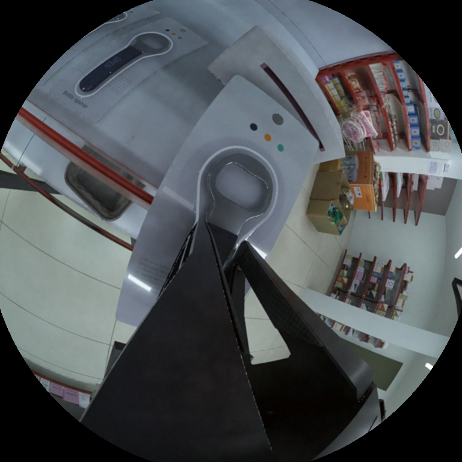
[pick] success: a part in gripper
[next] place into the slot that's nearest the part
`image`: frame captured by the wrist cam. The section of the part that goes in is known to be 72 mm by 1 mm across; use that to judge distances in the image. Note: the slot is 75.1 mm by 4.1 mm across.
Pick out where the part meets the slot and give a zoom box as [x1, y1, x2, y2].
[130, 50, 380, 300]
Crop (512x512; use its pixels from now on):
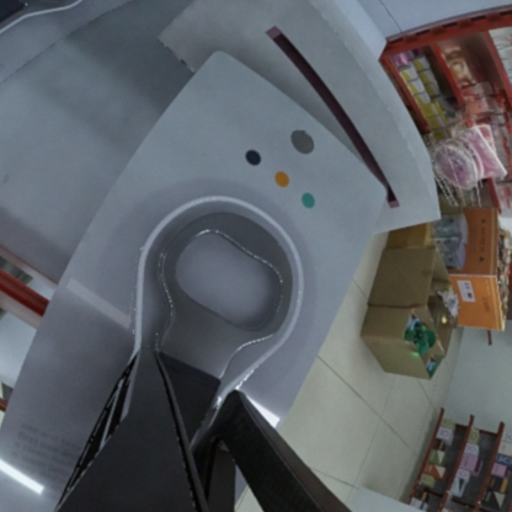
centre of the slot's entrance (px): (345, 122)
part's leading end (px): (314, 119)
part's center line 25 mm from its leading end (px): (284, 174)
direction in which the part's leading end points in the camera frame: [0.45, -0.89, -0.05]
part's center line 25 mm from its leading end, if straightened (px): (302, 157)
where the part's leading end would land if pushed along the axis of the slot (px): (319, 104)
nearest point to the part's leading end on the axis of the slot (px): (343, 139)

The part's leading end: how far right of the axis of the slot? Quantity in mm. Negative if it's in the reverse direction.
-10.1

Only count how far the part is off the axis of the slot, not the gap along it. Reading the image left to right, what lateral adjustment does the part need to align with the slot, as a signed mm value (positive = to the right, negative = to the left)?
+10.1 mm

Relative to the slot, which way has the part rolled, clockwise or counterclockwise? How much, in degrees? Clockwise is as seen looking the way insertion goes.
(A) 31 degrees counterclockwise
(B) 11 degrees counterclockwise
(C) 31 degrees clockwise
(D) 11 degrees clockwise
B

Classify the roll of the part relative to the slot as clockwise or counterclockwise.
counterclockwise

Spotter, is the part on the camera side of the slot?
Yes

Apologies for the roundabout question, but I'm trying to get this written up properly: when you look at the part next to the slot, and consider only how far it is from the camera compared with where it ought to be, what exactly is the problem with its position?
It's too close to the camera

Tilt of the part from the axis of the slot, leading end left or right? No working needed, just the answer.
right

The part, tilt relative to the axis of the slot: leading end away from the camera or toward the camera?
toward

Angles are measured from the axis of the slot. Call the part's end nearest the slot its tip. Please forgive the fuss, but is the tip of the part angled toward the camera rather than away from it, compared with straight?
Yes
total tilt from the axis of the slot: 22 degrees
